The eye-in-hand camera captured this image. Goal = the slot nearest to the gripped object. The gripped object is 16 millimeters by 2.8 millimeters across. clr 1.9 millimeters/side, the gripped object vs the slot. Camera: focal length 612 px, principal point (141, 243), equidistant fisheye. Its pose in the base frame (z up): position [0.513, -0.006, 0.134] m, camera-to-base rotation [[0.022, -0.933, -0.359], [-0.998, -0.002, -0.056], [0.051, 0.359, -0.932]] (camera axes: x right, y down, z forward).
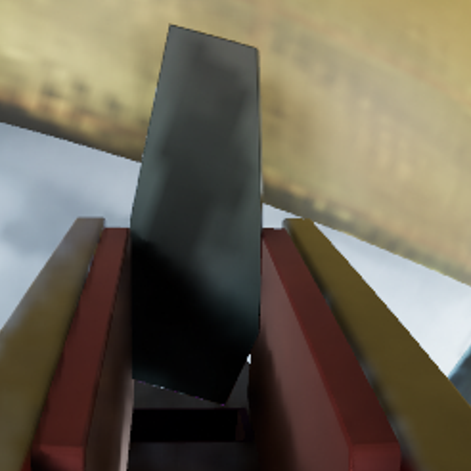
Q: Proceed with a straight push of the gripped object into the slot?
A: No. Swing the gripped object's tail end 12.2° nearer to the camera, pivoting on its leading end. Roll it 17.8° anticlockwise, as seen from its tail end. Shift the gripped object 3 mm to the left. Then push it straight in.
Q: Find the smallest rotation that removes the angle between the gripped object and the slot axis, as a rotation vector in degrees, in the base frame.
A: [0, -12, 1]
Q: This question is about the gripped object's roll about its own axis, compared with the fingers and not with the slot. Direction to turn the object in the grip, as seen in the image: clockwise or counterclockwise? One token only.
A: counterclockwise
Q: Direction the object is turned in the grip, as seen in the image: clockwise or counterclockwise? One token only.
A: clockwise
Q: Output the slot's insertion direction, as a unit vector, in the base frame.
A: [-1.00, 0.00, 0.00]
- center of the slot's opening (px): (164, 425)
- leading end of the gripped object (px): (190, 397)
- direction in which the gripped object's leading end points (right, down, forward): [-0.03, 0.99, 0.15]
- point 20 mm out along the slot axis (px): (172, 280)
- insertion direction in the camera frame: [-0.02, 0.93, 0.36]
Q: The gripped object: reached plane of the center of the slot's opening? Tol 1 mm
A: no
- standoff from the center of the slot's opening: 5 mm
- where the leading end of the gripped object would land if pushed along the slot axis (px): (187, 426)
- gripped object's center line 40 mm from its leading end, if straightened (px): (210, 53)
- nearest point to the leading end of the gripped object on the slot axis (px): (166, 395)
